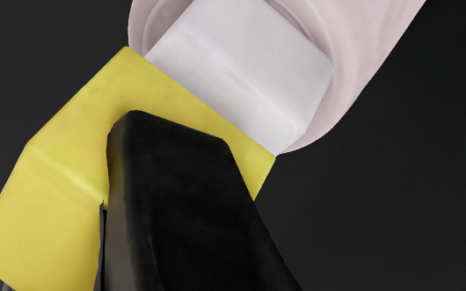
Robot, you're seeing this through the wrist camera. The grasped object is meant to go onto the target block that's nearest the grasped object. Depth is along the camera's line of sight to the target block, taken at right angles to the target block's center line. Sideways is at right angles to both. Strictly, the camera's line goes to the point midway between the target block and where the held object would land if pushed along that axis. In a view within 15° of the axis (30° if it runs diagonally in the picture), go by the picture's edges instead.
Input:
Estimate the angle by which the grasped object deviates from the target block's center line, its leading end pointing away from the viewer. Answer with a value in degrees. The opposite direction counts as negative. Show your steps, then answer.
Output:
If it were straight, the grasped object would be seen about 45° from end-on
It's seen about 43° from end-on
Its tail end leans 45 - 43 = 2° toward the viewer, so its leading end points away from the viewer
Answer: +2
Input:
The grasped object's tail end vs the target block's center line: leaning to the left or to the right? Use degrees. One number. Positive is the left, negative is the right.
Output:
+1
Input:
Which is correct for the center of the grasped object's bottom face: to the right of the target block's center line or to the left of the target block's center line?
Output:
left
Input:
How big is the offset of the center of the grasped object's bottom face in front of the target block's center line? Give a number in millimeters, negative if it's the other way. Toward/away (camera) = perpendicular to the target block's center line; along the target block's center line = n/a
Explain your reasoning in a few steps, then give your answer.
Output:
Leading end at (163, 154), target block at (194, 125)
Gap along the axis ≈ 8.0 mm
Pushed straight on, it lands at (179, 131)
Its miss has a component of 13.8 px away from the viewer
Scale that way ≈ 3.62 px/mm
Offset = 13.8 / 3.62 = 3.8 mm
Answer: -3.8
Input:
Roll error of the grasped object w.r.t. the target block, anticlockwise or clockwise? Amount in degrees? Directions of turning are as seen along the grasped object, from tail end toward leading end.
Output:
7 degrees anticlockwise
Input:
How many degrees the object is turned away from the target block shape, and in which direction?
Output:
7° counterclockwise
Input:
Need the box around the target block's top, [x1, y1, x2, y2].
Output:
[97, 23, 304, 211]
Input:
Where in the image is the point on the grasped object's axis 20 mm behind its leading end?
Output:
(117, 216)
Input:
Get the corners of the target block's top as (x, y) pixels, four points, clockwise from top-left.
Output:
(177, 23), (304, 134), (209, 211), (97, 116)
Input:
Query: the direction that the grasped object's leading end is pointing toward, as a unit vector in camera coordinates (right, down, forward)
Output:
[0.41, -0.53, 0.74]
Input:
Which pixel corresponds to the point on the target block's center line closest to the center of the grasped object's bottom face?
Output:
(178, 147)
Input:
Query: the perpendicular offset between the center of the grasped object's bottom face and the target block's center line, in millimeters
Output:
4.2
